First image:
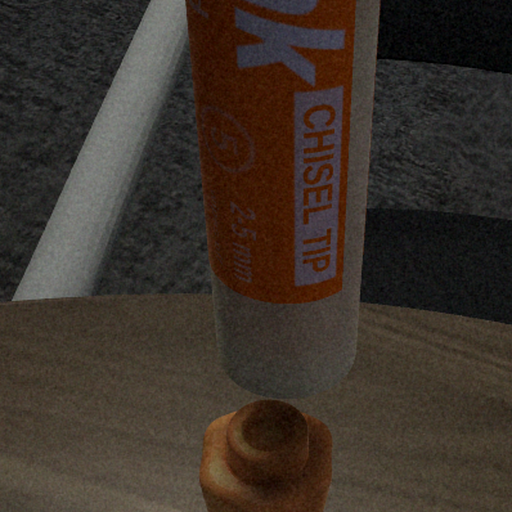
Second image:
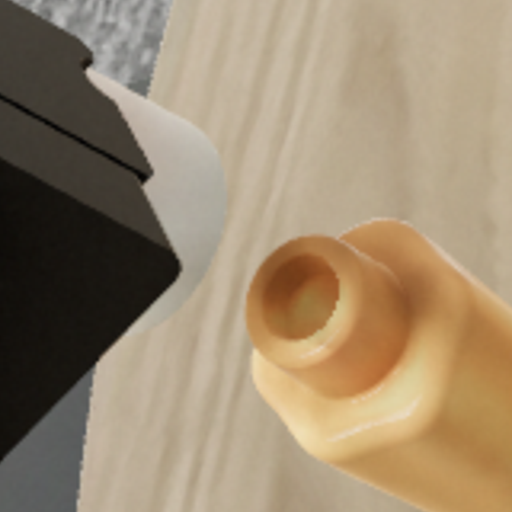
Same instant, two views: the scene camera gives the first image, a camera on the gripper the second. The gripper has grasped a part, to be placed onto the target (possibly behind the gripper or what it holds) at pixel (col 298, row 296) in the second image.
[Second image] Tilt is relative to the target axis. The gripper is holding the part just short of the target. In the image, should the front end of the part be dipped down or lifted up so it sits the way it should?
down
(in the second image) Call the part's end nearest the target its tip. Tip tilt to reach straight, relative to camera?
1.8° away from the camera.
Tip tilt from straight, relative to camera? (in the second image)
1.8° toward the camera.
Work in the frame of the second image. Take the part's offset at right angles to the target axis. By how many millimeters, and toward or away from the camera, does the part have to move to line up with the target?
5 mm toward the camera.
